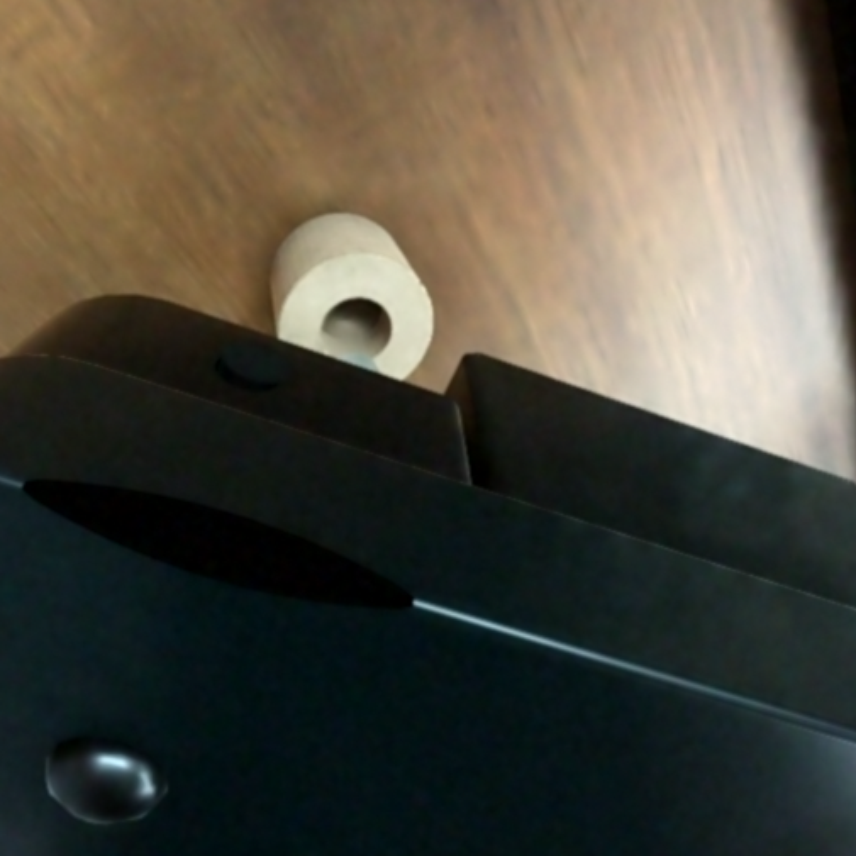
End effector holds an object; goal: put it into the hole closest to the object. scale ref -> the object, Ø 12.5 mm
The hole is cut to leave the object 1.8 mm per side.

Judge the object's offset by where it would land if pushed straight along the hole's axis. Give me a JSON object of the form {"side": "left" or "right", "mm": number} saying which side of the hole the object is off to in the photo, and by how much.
{"side": "left", "mm": 4.4}
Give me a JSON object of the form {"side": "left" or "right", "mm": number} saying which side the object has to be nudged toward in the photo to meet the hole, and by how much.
{"side": "right", "mm": 4.4}
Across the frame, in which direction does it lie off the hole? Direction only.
left
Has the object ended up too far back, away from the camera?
Yes
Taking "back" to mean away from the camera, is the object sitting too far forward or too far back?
too far back
